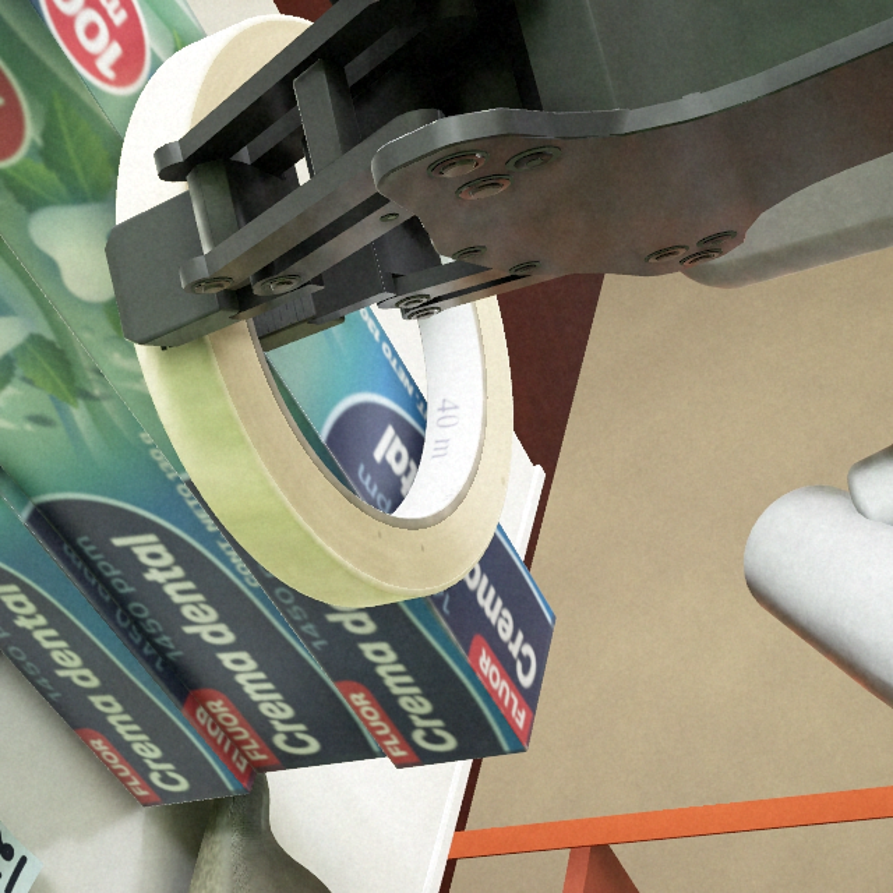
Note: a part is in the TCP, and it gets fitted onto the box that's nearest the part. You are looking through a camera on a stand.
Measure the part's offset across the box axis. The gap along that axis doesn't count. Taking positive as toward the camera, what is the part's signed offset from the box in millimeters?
+8.4 mm
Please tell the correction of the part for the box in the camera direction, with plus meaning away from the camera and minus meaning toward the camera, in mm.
+8.4 mm
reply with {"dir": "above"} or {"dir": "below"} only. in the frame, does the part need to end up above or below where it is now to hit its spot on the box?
{"dir": "below"}
